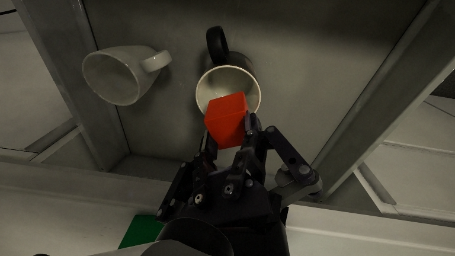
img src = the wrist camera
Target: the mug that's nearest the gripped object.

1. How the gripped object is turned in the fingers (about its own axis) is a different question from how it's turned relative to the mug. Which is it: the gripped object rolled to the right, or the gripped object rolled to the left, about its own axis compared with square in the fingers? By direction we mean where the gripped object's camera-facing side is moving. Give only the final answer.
Right
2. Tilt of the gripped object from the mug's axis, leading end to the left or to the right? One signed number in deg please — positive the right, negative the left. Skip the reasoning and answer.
-2
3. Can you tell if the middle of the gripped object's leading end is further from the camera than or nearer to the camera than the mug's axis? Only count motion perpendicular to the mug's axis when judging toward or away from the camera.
Further
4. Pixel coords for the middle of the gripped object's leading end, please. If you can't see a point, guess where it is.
(231, 110)
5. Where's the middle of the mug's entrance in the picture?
(227, 99)
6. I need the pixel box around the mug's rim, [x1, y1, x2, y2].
[197, 67, 259, 124]
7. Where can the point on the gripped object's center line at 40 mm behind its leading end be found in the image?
(230, 127)
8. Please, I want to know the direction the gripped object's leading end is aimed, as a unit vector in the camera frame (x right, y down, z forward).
[0.04, -0.62, 0.79]
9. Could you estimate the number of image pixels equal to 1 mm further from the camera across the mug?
0.7
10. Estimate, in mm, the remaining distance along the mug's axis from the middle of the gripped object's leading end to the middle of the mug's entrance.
Unclear at this size: probably 0 to 7 mm. A closer look would settle it.
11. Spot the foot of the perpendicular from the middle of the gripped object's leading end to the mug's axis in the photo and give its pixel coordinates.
(227, 99)
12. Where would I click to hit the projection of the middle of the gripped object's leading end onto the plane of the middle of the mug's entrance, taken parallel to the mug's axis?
(231, 109)
